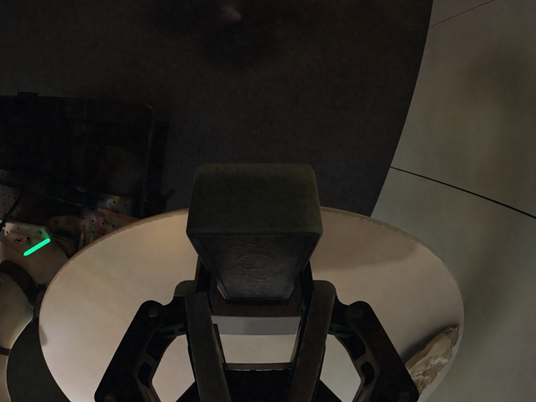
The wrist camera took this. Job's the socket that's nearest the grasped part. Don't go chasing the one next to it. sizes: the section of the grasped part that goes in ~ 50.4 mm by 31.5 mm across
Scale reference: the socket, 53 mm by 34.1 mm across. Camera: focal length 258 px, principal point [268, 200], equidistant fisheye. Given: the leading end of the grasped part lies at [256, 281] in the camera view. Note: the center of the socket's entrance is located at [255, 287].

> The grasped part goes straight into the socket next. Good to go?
No. Tilt the grasped part's back end 2.3 degrees right and 17.6 degrees away from the camera, pivoting on its leading end. Then push it straight in.
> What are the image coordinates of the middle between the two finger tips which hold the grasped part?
[255, 246]
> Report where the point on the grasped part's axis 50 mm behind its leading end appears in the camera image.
[255, 262]
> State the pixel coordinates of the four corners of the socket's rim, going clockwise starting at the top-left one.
[225, 269], [285, 270], [288, 304], [223, 303]
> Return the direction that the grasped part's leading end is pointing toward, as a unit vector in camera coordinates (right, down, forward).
[-0.04, 0.53, 0.84]
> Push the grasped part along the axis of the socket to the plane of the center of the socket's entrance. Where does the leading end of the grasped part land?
[255, 286]
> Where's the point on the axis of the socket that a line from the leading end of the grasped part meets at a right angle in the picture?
[256, 281]
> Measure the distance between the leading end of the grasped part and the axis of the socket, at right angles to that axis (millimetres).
0.3 mm
